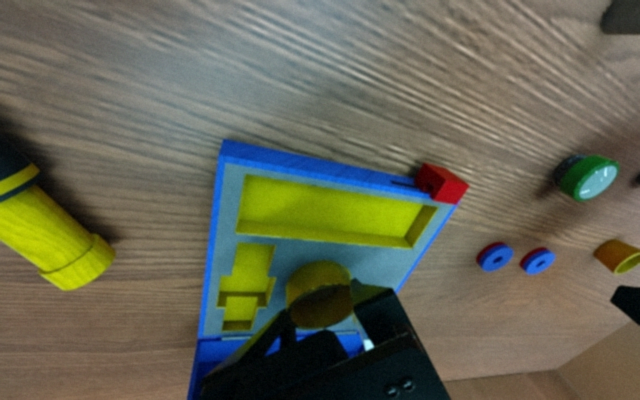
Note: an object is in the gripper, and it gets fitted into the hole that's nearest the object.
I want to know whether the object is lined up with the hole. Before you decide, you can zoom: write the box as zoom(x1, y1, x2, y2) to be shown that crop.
zoom(230, 170, 390, 330)
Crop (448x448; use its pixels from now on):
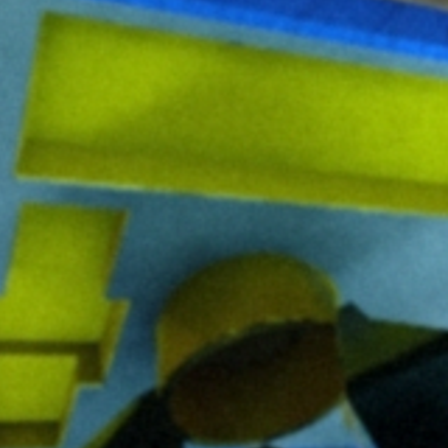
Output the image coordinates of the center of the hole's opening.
[250, 325]
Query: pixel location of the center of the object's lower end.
[243, 309]
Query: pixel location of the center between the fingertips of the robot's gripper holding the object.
[258, 364]
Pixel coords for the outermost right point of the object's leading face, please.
[323, 286]
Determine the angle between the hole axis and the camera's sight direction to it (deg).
54
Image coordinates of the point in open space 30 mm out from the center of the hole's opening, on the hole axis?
[272, 414]
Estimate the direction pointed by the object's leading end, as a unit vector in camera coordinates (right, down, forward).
[-0.22, -0.56, 0.80]
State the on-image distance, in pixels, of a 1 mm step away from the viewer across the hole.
2.0
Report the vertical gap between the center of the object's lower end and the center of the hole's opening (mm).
3.1
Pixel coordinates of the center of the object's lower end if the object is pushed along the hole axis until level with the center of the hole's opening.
[241, 301]
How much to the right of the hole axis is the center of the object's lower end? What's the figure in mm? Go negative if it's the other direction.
-0.9
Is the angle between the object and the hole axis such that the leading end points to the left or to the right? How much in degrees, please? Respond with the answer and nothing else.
1° left
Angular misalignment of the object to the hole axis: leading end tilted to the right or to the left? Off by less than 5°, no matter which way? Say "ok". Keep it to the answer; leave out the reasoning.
ok
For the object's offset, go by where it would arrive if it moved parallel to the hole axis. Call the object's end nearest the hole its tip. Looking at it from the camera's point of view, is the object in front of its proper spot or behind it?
front
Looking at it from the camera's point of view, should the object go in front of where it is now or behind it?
behind
